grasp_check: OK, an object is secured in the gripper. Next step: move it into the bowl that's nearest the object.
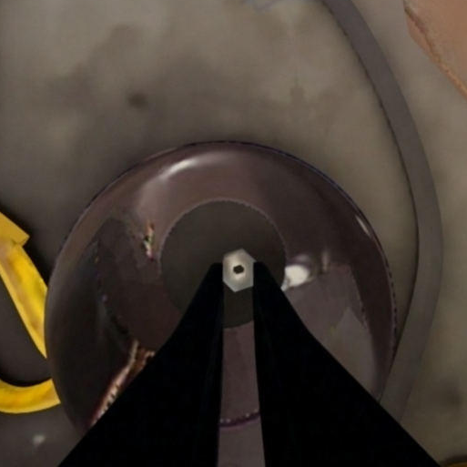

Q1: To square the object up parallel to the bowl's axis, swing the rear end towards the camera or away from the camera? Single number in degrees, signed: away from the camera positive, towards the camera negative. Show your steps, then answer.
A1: If it were straight, the object would be seen about 19° from end-on
It's seen about 16° from end-on
Its rear end leans 19 - 16 = 3° towards the camera, so its leading end points away from the camera
Answer: +3

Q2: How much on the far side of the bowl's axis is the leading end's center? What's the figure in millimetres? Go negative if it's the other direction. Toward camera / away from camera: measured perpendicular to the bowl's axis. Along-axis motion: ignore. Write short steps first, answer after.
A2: Leading end at (238, 266), bowl at (222, 317)
Gap along the axis ≈ 1.9 mm
Pushed straight in, it lands at (238, 264)
Its miss has a component of 52.3 px towards the camera
Scale that way ≈ 3.45 px/mm
Offset = 52.3 / 3.45 = 15.2 mm
Answer: -15.2

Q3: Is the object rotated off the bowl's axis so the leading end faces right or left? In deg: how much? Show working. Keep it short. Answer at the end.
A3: Leading end at (238, 266)
10 mm back along its center line: (239, 278)
If it were straight, that would be at (239, 280)
The difference has a component of 0.2 px left
At about 3.76 px/mm, that's 0.2 / 3.76 = 0.1 mm
Its rear end leans asin(0.1 / 10) = 1° that way, so its leading end points right
Answer: Right, 1 degree

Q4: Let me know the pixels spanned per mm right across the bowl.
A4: 3.4
